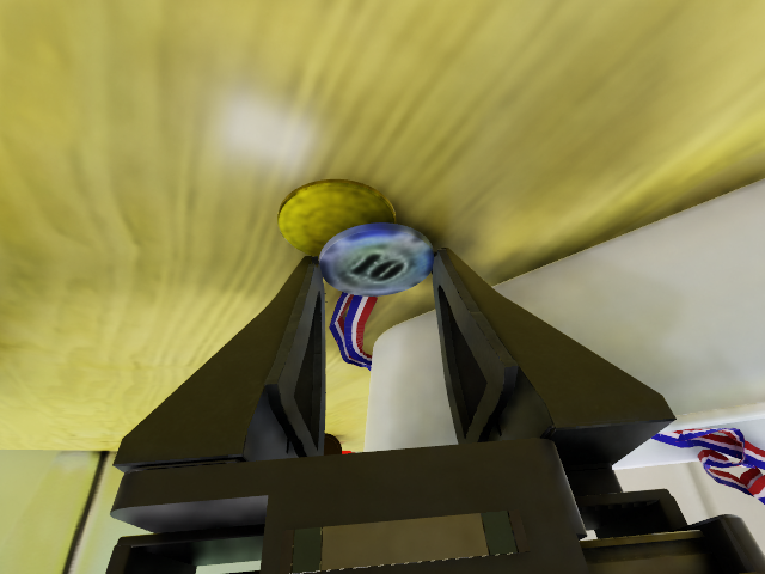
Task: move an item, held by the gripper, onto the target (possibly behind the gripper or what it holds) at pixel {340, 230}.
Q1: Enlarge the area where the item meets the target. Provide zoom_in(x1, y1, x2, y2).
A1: zoom_in(230, 30, 570, 370)
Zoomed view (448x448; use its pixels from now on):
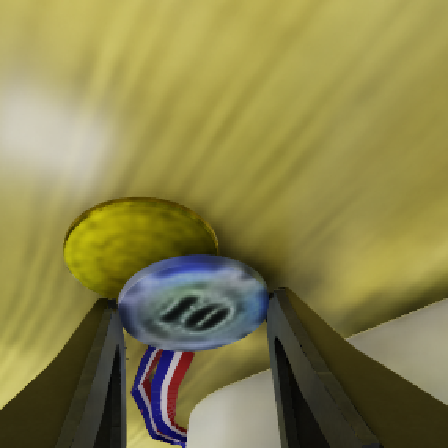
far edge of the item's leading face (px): (192, 342)
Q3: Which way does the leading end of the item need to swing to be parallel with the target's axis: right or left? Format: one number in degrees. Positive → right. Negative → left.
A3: +0.8
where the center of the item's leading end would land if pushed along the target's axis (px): (193, 299)
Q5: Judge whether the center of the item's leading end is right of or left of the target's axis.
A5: right
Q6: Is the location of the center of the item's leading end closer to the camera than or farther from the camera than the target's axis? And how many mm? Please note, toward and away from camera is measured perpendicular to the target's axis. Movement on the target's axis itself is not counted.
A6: 16 mm farther
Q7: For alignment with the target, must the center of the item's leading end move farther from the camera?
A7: no
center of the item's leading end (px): (193, 303)
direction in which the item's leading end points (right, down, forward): [-0.08, -0.85, 0.52]
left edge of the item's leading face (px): (118, 307)
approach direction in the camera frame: [-0.06, -0.86, 0.50]
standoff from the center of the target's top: 1 mm
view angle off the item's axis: 54.6 deg
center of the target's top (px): (146, 264)
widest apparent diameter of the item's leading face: 151 px
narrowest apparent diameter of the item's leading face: 88 px
